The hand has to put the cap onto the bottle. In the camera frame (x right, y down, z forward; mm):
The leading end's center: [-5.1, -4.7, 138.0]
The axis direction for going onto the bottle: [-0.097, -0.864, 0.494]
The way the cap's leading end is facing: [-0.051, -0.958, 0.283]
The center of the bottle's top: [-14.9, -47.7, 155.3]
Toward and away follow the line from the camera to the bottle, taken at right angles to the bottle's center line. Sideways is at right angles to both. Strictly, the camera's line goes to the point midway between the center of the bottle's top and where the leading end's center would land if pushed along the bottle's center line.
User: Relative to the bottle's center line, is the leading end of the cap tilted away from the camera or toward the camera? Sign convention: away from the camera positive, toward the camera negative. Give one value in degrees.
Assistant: -13

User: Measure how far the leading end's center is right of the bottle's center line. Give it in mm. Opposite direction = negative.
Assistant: +5.4

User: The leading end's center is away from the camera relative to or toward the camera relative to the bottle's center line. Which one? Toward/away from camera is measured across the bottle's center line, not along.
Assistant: Away

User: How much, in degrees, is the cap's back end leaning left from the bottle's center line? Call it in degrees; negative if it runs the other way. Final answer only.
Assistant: +2
